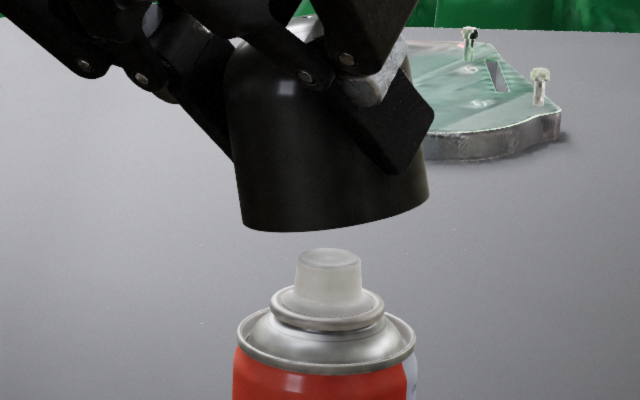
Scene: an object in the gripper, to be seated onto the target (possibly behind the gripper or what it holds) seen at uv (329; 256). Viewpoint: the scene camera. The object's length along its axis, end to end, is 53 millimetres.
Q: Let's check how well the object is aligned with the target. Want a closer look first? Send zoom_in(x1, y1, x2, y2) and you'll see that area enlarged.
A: zoom_in(170, 10, 480, 320)
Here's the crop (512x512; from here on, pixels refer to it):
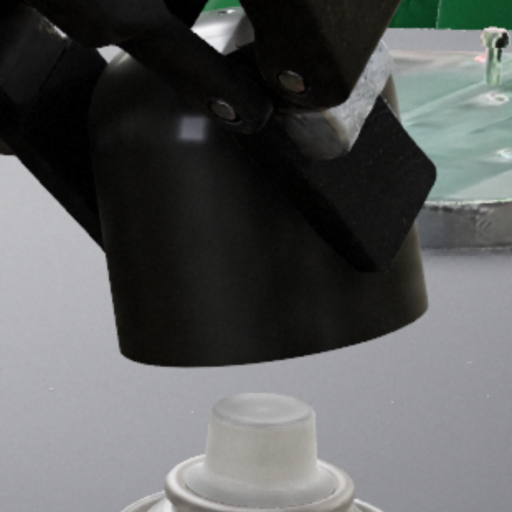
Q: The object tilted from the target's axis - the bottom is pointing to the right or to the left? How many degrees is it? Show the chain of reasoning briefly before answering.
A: Bottom at (274, 326)
50 mm back along its center line: (229, 30)
If it were straight, that would be at (285, 32)
The difference has a component of 55.6 px to the left
At about 6.15 px/mm, that's 55.6 / 6.15 = 9.0 mm
Its back end leans asin(9.0 / 50) = 10° that way, so its bottom points to the right
Answer: Right, 10°
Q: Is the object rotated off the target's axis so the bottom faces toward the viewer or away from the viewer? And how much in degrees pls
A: Toward, 5°
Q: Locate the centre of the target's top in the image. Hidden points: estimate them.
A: (263, 407)
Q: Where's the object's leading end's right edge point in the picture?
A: (428, 305)
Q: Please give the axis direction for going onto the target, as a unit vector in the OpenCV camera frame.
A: [-0.03, 0.96, 0.29]
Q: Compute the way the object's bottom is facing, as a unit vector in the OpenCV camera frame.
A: [0.15, 0.97, 0.20]
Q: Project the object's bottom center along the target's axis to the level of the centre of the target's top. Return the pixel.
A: (270, 409)
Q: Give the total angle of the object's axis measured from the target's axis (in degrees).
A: 12°
